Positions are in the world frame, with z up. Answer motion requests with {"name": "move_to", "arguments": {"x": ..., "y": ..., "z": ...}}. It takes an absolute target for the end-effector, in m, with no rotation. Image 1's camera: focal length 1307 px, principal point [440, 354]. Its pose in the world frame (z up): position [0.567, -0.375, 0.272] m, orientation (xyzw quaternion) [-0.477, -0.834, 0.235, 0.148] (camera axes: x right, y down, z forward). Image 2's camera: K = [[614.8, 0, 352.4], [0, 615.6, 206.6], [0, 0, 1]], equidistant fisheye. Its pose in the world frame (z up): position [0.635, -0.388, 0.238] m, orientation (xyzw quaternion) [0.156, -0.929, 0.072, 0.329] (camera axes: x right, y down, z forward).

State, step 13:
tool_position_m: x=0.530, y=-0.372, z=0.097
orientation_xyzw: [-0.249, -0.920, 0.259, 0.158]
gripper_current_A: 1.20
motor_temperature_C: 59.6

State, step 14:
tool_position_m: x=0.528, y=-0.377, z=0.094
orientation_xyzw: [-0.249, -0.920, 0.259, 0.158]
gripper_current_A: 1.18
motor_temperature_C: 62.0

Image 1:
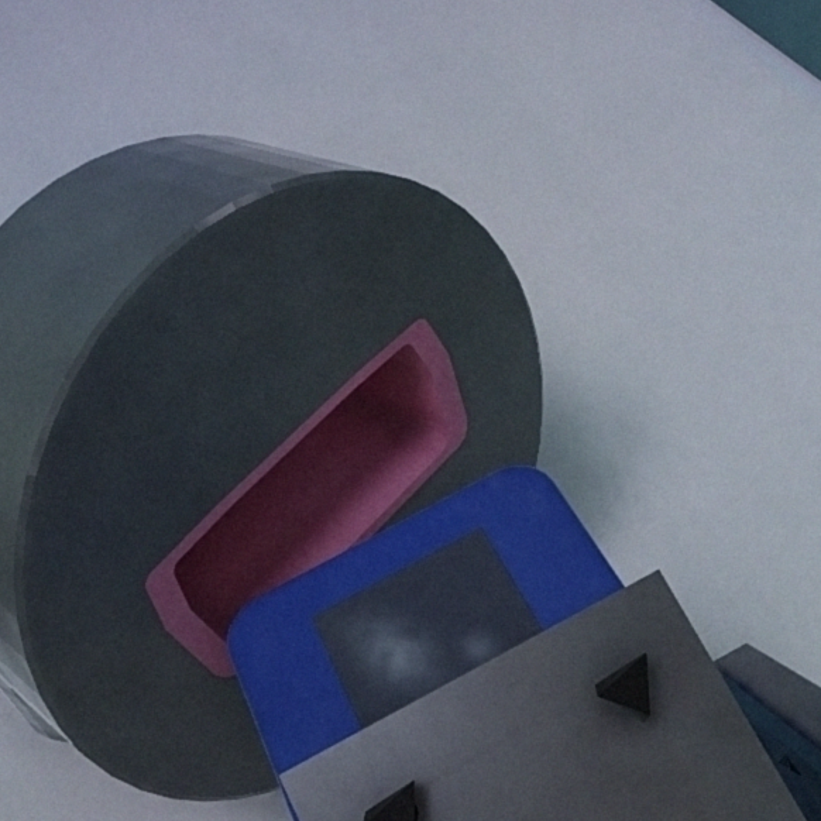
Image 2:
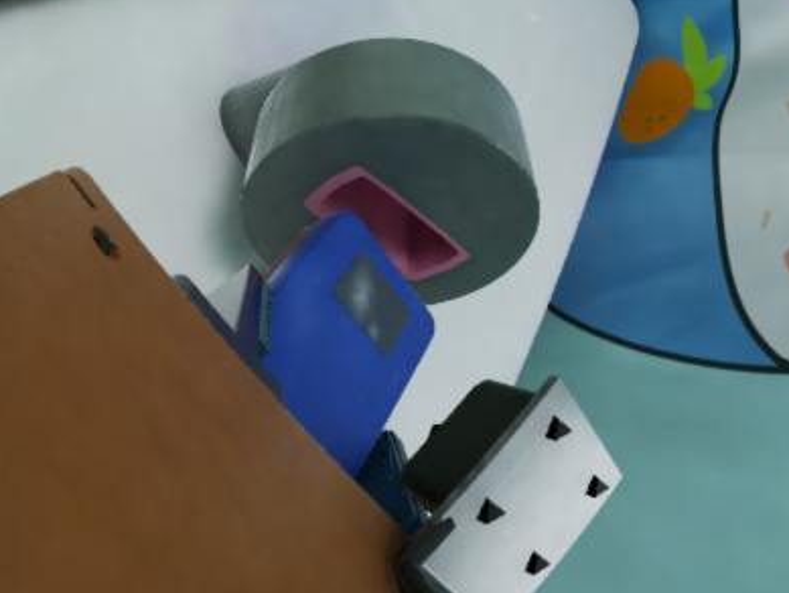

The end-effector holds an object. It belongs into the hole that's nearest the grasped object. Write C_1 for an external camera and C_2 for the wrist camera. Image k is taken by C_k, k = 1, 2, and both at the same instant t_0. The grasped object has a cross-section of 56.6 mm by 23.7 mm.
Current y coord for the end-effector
-0.377
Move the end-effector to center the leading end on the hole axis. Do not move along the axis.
{"name": "move_to", "arguments": {"x": 0.525, "y": -0.378, "z": 0.097}}
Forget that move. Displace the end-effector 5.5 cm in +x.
{"name": "move_to", "arguments": {"x": 0.583, "y": -0.377, "z": 0.094}}
